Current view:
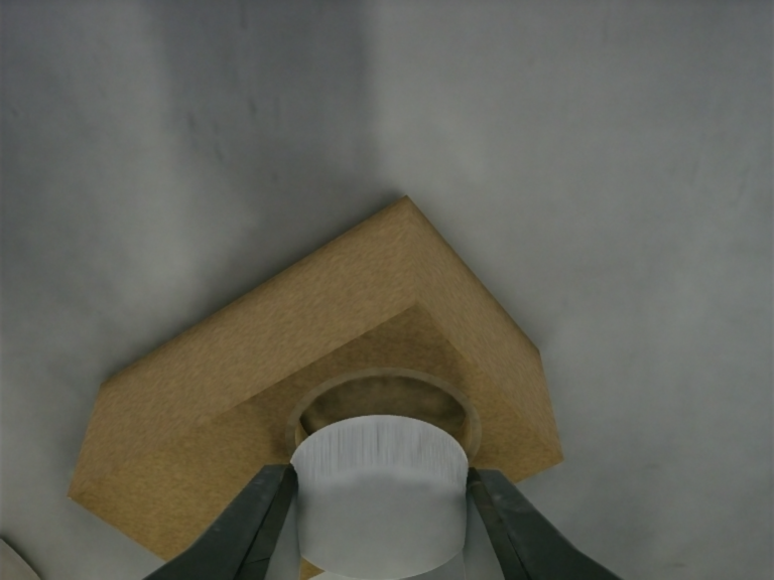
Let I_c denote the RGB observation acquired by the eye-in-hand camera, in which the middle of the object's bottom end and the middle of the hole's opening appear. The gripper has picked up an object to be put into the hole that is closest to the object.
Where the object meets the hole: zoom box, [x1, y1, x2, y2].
[140, 190, 530, 580]
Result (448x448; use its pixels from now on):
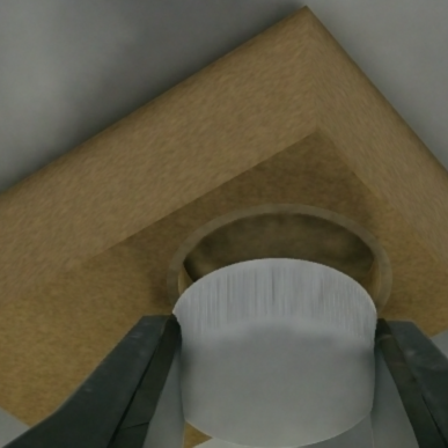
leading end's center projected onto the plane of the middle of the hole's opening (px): (272, 282)
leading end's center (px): (274, 323)
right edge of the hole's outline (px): (380, 282)
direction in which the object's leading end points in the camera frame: [-0.03, -0.68, 0.74]
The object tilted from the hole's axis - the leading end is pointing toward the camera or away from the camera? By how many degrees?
toward, 4°
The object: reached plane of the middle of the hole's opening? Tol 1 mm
no
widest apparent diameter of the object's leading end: 206 px
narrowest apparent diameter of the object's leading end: 124 px
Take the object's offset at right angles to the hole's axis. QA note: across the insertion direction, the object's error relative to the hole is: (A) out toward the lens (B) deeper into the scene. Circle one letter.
A
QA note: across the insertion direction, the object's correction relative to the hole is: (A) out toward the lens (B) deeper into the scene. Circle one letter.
B
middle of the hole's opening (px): (279, 285)
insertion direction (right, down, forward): [-0.03, -0.63, 0.78]
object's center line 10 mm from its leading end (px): (276, 386)
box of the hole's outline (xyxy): [178, 212, 380, 349]
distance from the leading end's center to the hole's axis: 1.2 mm
